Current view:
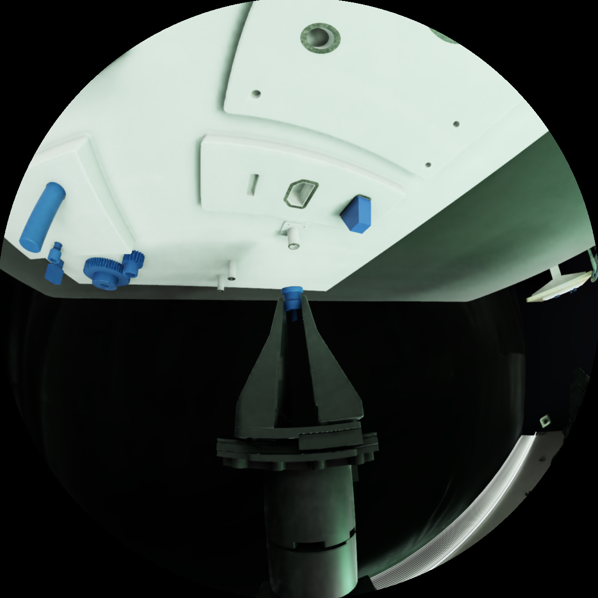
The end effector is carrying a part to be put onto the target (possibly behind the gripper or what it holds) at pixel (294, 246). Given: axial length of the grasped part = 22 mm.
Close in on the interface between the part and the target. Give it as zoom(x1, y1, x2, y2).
zoom(220, 230, 340, 350)
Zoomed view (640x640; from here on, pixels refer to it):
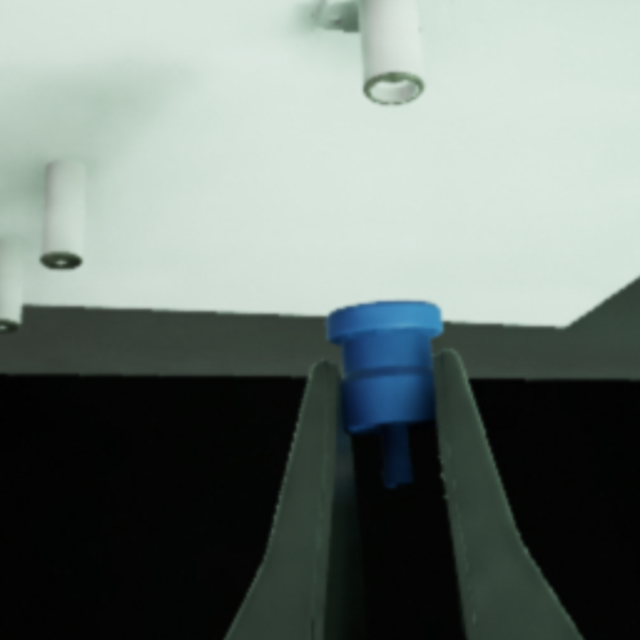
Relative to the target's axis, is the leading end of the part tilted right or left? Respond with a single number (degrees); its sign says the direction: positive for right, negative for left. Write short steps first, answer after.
Leading end at [382, 310]
20 mm back along its center line: [397, 469]
If it were straight, that would be at [393, 467]
The difference has a component of 2.9 px right
At about 8.18 px/mm, that's 2.9 / 8.18 = 0.4 mm
Its rear end leans asin(0.4 / 20) = 1° that way, so its leading end points left
=> -1
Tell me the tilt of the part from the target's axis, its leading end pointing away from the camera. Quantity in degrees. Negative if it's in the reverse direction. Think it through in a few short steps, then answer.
Leading end at [382, 310]
20 mm back along its center line: [397, 469]
If it were straight, that would be at [393, 467]
The difference has a component of 4.3 px farther from the camera
At about 1.53 px/mm, that's 4.3 / 1.53 = 2.8 mm
Its rear end leans asin(2.8 / 20) = 8° that way, so its leading end points closer to the camera
=> -8
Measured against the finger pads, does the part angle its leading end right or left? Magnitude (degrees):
left, 1°
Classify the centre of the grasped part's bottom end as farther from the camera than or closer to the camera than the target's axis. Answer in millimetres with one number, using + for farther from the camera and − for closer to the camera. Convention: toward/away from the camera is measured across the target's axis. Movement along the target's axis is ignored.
-0.3
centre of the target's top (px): [394, 91]
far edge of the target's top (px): [394, 106]
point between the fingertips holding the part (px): [394, 384]
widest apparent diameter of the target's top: 62 px
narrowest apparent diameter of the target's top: 31 px
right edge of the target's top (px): [425, 89]
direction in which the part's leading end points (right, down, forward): [-0.09, -0.99, 0.14]
